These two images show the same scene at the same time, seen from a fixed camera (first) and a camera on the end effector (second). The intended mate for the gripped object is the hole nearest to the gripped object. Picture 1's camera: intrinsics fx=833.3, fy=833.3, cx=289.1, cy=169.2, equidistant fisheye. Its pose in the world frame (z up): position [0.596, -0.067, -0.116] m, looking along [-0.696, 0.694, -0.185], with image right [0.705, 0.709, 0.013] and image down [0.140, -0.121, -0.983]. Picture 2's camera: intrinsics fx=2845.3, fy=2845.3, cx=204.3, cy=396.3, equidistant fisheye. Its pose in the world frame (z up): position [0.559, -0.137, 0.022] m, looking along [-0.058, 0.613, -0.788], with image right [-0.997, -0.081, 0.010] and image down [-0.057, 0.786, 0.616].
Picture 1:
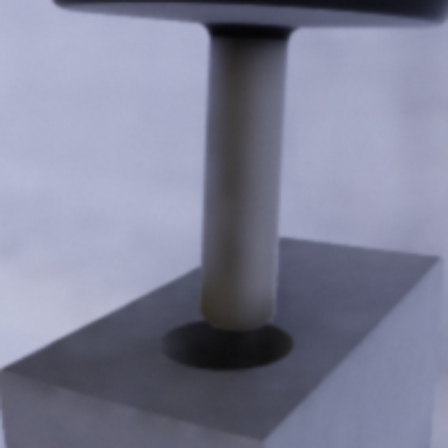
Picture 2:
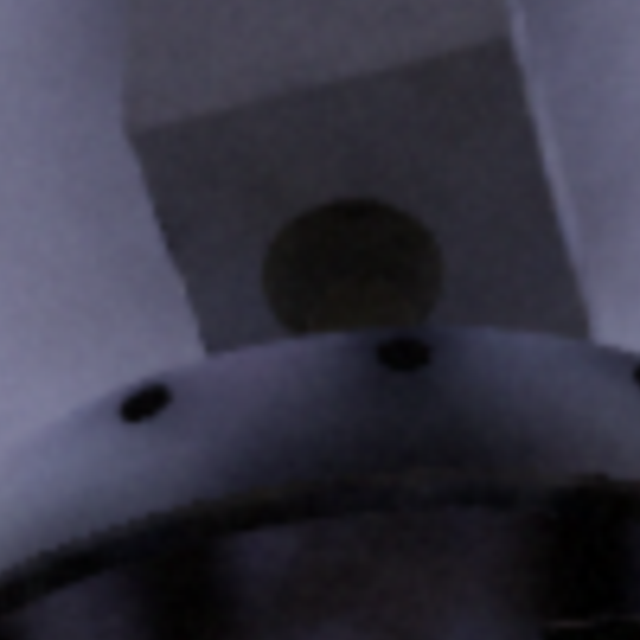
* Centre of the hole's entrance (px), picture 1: [226, 343]
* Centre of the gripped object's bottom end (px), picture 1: [236, 323]
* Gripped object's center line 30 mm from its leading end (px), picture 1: [249, 28]
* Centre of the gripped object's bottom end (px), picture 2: [359, 309]
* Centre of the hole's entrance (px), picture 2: [353, 276]
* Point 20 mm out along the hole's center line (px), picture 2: [368, 446]
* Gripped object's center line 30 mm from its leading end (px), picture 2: [384, 600]
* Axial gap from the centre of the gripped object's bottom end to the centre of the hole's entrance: 1 mm
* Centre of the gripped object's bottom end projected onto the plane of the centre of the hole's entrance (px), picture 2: [358, 298]
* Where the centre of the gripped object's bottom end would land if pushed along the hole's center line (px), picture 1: [237, 336]
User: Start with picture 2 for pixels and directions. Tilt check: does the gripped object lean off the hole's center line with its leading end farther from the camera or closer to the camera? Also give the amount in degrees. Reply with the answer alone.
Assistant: Closer, 4°
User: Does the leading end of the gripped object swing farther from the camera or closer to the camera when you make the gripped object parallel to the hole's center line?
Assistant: Farther
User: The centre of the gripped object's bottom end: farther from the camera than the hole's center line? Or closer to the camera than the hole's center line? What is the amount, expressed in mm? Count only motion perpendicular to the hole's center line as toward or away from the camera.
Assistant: Farther, 2 mm
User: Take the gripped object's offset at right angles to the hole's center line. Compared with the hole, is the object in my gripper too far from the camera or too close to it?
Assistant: It's too far from the camera.
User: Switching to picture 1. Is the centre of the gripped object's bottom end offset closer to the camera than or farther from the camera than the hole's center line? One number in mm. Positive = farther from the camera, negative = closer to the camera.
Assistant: 2
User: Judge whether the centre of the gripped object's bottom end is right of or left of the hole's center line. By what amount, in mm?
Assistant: Right, 1 mm
